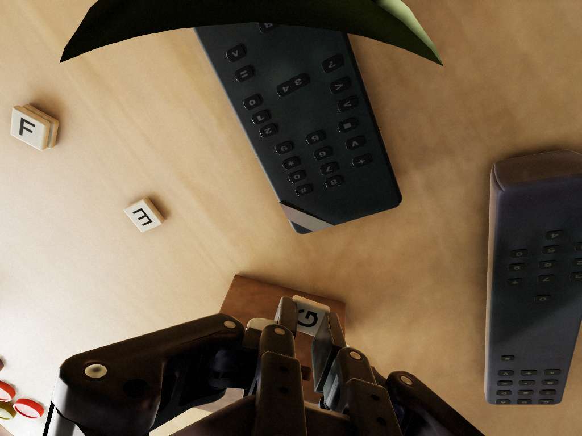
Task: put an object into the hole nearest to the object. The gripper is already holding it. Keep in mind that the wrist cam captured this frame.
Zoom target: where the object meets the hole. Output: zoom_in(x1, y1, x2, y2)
zoom_in(220, 280, 350, 410)
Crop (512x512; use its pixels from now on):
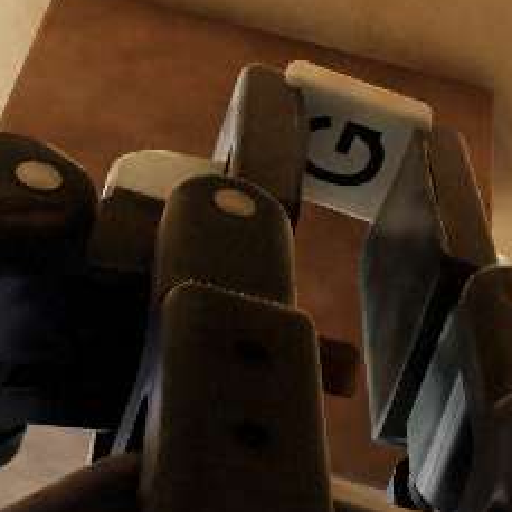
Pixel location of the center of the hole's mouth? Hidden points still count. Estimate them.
[277, 351]
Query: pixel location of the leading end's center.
[315, 194]
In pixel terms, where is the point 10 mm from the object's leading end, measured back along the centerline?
[340, 139]
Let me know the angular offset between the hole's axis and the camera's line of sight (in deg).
34.6
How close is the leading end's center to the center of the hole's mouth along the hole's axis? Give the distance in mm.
25.4 mm
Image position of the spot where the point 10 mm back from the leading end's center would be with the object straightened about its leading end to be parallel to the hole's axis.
[332, 143]
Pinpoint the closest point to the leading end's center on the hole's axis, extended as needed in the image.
[316, 233]
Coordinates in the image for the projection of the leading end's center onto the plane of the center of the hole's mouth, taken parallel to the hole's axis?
[277, 312]
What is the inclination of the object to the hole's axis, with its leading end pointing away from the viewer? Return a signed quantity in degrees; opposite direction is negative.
-6.1
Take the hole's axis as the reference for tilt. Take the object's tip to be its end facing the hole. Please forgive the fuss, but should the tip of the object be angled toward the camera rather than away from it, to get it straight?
No
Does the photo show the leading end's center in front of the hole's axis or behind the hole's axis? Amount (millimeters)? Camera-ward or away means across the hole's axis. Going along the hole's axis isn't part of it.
5.6 mm behind
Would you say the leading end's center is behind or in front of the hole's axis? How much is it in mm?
5.6 mm behind
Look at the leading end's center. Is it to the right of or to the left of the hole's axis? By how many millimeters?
1.7 mm left
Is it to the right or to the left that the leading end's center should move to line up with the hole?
Right
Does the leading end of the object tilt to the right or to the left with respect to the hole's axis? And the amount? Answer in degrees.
4.5 deg left
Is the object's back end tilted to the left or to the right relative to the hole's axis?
Right
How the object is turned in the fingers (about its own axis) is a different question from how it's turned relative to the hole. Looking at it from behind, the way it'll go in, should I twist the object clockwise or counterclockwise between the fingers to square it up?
counterclockwise
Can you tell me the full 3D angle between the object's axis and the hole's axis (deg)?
7.6
